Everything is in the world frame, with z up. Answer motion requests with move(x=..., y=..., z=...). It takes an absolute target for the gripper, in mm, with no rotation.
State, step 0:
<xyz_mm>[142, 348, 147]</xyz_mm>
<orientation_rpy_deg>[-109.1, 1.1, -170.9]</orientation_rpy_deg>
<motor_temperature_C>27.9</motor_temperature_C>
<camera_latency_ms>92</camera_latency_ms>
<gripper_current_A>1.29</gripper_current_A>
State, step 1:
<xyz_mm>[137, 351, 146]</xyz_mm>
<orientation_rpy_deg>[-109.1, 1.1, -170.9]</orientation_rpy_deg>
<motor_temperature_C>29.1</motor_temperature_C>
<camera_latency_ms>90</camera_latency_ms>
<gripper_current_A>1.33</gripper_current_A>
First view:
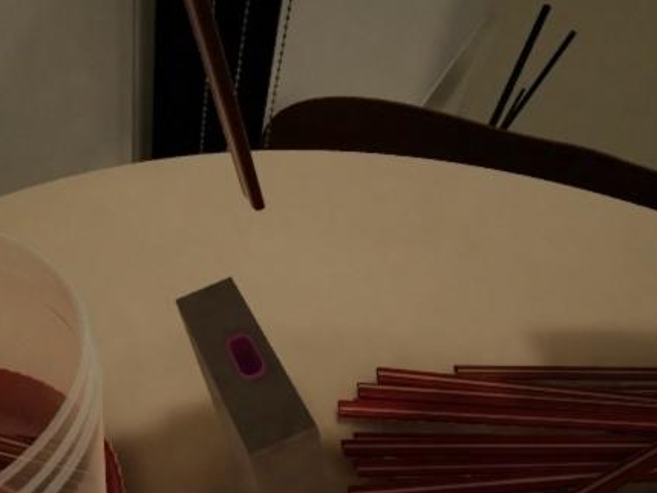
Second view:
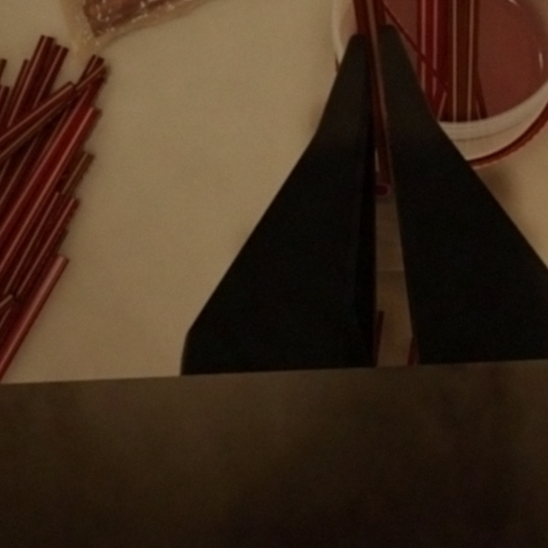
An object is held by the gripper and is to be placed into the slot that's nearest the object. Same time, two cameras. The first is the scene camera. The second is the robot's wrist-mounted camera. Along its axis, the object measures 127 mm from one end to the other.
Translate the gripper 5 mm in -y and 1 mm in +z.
move(x=137, y=346, z=147)

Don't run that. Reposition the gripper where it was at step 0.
move(x=142, y=348, z=147)
